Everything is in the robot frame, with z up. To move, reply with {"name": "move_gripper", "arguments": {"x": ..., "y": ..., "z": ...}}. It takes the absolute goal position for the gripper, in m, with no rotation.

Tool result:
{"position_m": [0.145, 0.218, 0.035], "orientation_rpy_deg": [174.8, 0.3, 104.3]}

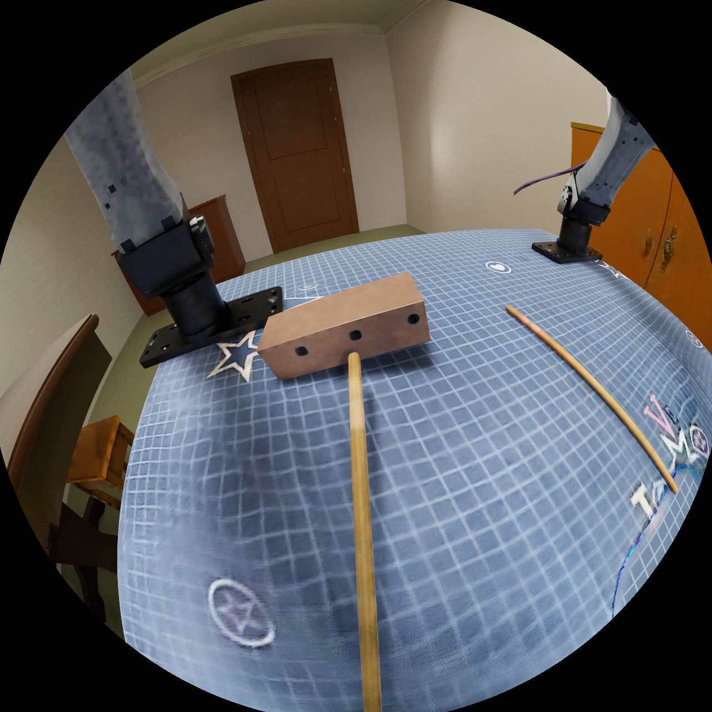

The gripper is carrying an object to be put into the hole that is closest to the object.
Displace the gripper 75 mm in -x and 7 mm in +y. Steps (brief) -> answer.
Now at [0.145, 0.218, 0.035]
Move by [-0.075, 0.007, 0.000]
x: 0.145 - 0.075 = 0.070
y: 0.218 + 0.007 = 0.225
z: 0.035 + 0.000 = 0.035
Answer: {"name": "move_gripper", "arguments": {"x": 0.070, "y": 0.225, "z": 0.035}}

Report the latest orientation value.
[174.8, 0.3, 104.3]
